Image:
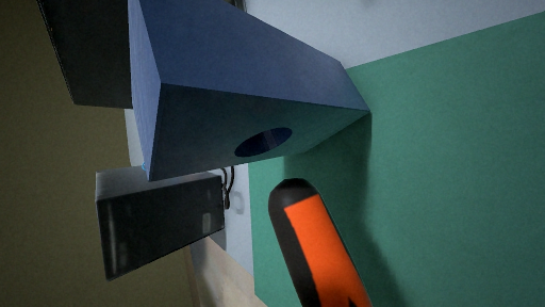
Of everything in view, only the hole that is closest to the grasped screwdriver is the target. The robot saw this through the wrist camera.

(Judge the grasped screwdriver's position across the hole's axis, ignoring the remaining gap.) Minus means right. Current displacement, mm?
-2.8 mm

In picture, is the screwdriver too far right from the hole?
Yes

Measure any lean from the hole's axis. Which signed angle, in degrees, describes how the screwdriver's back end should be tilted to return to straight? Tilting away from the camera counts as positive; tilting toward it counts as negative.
+3.4°
